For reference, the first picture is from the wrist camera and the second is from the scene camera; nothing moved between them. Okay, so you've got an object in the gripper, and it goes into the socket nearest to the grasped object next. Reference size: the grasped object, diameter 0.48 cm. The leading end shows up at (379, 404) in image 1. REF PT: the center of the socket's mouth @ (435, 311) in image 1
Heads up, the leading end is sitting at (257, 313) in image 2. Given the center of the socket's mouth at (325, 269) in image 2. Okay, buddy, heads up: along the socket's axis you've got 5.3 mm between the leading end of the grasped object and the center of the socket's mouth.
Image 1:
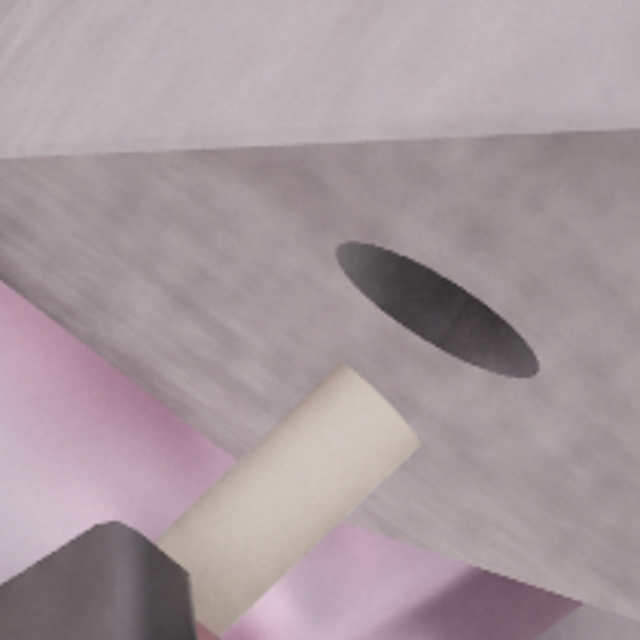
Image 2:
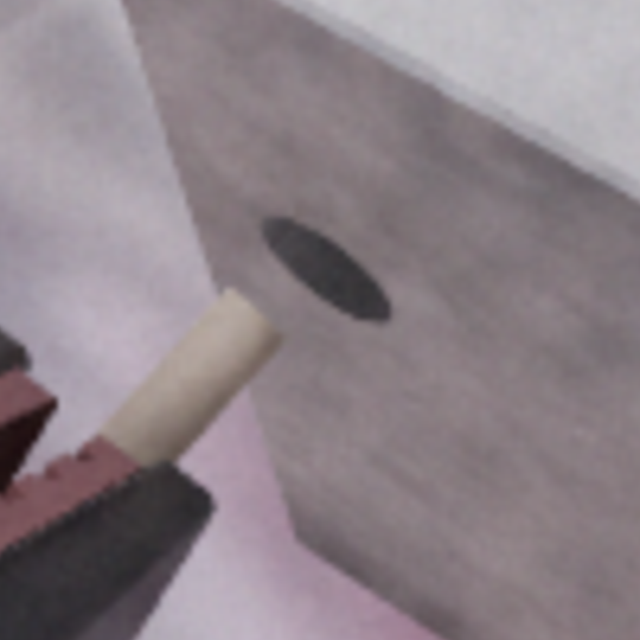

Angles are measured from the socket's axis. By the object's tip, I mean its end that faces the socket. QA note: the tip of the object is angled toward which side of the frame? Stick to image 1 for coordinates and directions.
Right
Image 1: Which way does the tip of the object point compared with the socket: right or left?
Right
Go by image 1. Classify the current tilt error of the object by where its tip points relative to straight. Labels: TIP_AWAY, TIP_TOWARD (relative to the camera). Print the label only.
TIP_TOWARD
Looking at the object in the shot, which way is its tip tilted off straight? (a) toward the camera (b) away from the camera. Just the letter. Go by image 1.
a
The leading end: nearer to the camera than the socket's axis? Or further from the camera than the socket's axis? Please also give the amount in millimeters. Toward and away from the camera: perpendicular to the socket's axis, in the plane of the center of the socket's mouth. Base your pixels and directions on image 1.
nearer, 2.2 mm
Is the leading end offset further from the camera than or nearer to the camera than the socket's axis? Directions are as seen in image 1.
nearer
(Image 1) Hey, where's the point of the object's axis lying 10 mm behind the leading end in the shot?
(206, 570)
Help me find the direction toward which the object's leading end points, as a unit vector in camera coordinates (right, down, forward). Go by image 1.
[0.72, -0.69, -0.02]
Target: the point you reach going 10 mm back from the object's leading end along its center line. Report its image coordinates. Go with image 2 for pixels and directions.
(141, 442)
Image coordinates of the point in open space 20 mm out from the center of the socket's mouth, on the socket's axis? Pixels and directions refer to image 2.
(120, 536)
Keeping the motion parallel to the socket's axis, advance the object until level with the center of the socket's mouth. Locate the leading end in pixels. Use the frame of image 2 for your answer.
(309, 246)
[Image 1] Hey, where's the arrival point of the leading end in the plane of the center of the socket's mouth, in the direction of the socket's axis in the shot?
(446, 301)
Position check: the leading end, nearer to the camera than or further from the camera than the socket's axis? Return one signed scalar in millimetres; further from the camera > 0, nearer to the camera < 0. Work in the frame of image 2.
-1.5
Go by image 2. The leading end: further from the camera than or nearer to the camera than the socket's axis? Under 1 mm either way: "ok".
nearer
